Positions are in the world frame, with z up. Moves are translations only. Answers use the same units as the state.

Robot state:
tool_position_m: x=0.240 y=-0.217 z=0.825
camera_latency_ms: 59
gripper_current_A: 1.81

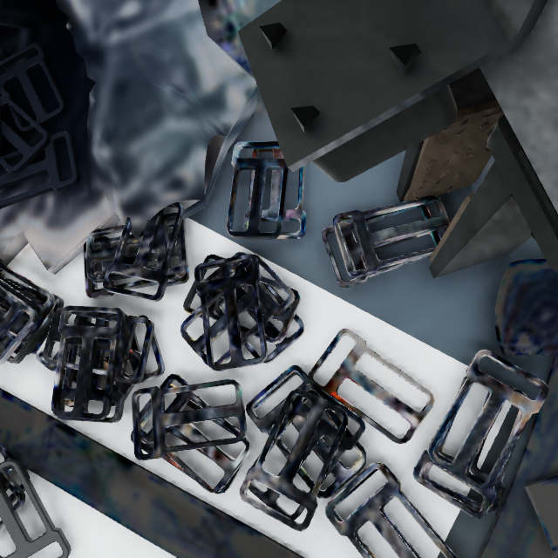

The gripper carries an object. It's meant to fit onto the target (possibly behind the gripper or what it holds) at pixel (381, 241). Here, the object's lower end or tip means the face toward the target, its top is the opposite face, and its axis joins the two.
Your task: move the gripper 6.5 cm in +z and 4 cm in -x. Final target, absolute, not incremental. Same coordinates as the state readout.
x=0.200 y=-0.217 z=0.890
